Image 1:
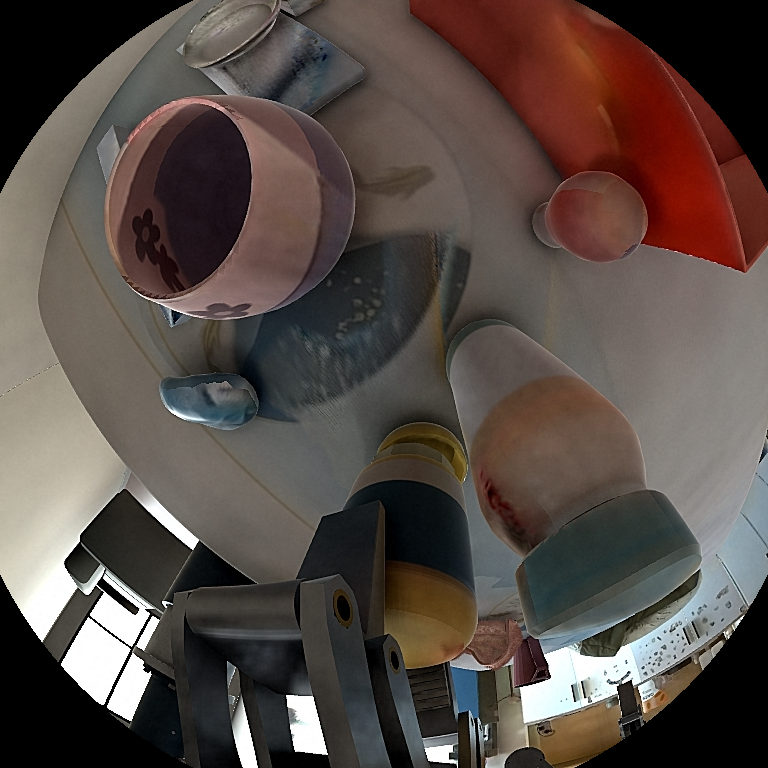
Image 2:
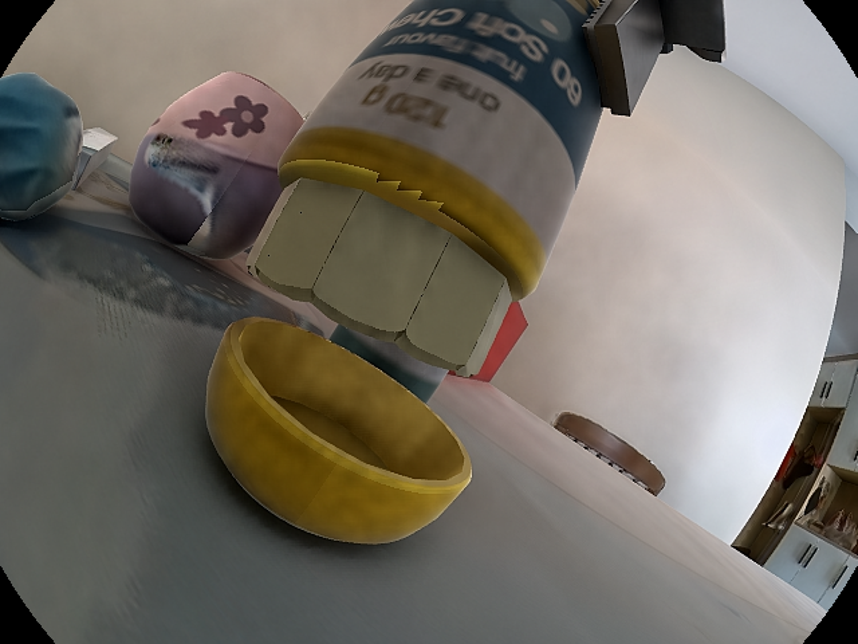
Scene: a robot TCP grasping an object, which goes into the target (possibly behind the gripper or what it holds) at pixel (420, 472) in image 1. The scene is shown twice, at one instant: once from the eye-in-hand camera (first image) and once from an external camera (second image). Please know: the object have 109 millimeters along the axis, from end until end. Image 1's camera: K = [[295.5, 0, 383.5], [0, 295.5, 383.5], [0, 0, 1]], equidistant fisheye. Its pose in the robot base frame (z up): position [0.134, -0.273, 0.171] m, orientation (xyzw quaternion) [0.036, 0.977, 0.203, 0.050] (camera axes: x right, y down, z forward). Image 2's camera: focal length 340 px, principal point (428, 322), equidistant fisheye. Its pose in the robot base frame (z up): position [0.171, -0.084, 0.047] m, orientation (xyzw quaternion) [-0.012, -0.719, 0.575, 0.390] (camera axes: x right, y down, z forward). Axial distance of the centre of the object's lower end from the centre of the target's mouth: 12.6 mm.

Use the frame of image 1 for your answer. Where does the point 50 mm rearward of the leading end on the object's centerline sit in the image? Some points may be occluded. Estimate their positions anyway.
(402, 538)
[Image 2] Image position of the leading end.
(358, 324)
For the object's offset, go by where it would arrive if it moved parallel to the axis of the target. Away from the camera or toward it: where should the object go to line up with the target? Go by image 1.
Away from it
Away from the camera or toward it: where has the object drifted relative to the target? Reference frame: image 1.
Toward it
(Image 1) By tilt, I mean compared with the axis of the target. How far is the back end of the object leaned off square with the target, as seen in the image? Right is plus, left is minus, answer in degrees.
-4°
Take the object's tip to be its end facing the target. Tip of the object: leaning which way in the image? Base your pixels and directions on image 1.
Right
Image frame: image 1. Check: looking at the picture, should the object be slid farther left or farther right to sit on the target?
Farther right
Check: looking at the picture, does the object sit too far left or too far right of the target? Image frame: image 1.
Too far left
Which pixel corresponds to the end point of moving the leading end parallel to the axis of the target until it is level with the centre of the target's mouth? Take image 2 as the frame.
(328, 371)
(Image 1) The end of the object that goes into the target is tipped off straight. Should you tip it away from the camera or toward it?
toward
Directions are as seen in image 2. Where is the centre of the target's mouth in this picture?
(357, 391)
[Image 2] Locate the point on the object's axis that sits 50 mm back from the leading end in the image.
(454, 139)
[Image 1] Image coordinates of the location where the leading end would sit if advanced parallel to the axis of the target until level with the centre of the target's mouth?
(411, 467)
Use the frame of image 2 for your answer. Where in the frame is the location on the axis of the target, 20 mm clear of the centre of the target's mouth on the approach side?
(406, 315)
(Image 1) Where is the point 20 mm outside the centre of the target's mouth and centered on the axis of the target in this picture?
(421, 494)
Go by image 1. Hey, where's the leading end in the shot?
(410, 480)
